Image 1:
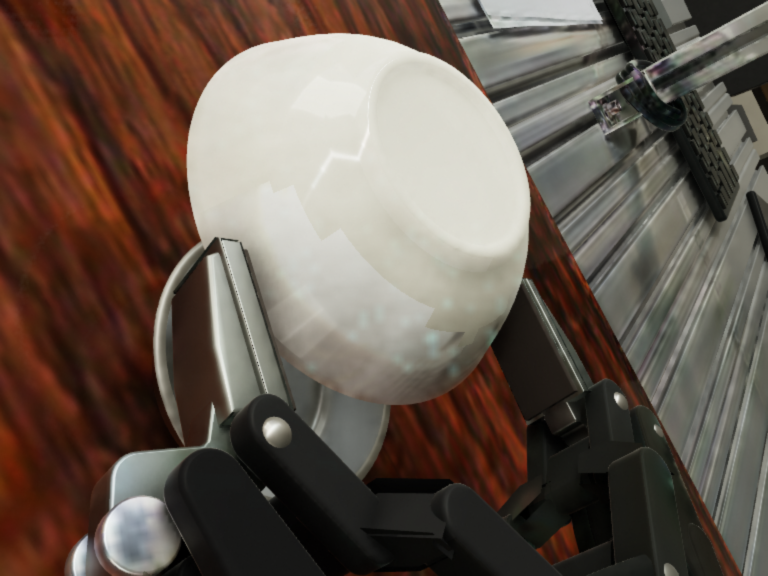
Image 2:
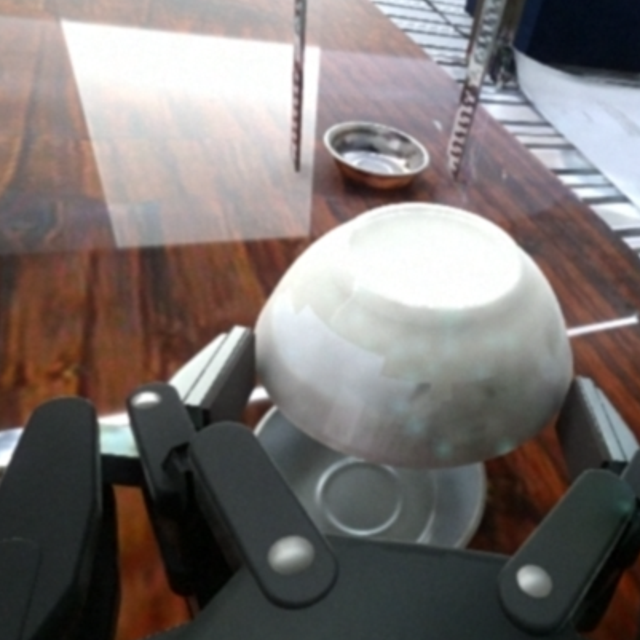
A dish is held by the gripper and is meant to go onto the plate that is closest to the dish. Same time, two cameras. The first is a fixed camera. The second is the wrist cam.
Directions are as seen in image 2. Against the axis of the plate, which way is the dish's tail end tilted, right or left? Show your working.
Leading end at (420,336)
30 mm back along its center line: (432,257)
If it were straight, that would be at (442,260)
The difference has a component of 10.2 px left
At about 3.61 px/mm, that's 10.2 / 3.61 = 2.8 mm
Its tail end leans asin(2.8 / 30) = 5° that way, so its leading end points right
Answer: Left

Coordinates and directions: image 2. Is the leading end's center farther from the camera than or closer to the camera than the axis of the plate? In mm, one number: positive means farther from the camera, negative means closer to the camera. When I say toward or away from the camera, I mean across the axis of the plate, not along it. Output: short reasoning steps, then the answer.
Image 2: leading end at (420,336), plate at (371,464)
Image 1: leading end at (367,212), plate at (290,360)
Let g be the gap along the axis, d the offset away from image 2's camera, and s the offset to the right in image 2
s ≈ 4.1 mm
In image 2 it looks 42.4 mm out along the axis: 0.53 g + 0.85 d - 0.02 s = 42.4
In image 1 it looks -27.4 mm across the axis (down is positive): -0.91 d + 0.41 s = -27.4
Solving: g = 28.9 mm, d = 32.0 mm
Answer: 32.0

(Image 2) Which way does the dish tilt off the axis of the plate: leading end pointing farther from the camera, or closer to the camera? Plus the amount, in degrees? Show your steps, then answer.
Leading end at (420,336)
30 mm back along its center line: (432,257)
If it were straight, that would be at (442,260)
The difference has a component of 0.9 px farther from the camera
At about 2.08 px/mm, that's 0.9 / 2.08 = 0.4 mm
Its tail end leans asin(0.4 / 30) = 1° that way, so its leading end points closer to the camera
Answer: Closer, 1°
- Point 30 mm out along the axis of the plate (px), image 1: (370,327)
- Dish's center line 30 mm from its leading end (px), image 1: (448,156)
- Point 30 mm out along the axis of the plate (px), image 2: (386,407)
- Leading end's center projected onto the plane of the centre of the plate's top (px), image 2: (403,393)
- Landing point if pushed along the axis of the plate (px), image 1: (296,252)

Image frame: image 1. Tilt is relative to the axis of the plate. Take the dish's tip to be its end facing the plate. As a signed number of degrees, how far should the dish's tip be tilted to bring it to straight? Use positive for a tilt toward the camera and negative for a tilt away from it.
+4°
